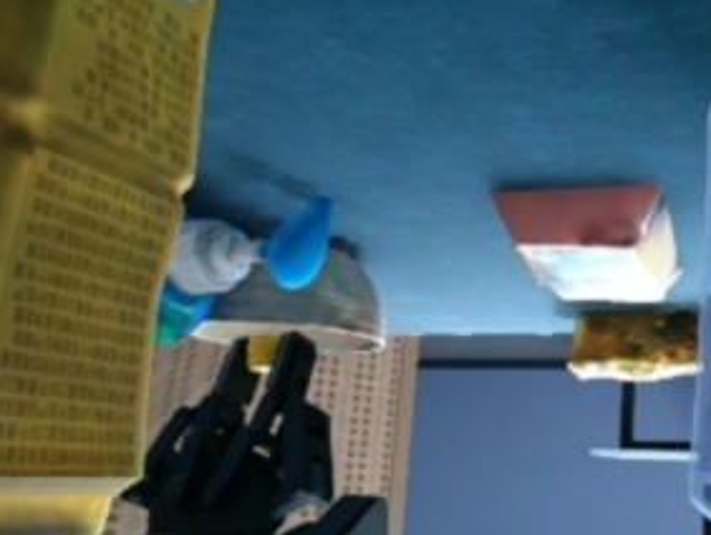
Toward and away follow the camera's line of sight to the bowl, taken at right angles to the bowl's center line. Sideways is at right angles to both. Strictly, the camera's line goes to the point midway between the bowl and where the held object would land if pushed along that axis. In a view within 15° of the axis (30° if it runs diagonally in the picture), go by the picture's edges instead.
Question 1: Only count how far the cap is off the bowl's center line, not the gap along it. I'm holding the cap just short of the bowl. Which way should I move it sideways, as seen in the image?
Right.
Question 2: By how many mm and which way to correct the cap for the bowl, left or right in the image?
5 mm right
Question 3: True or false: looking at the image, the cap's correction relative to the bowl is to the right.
True
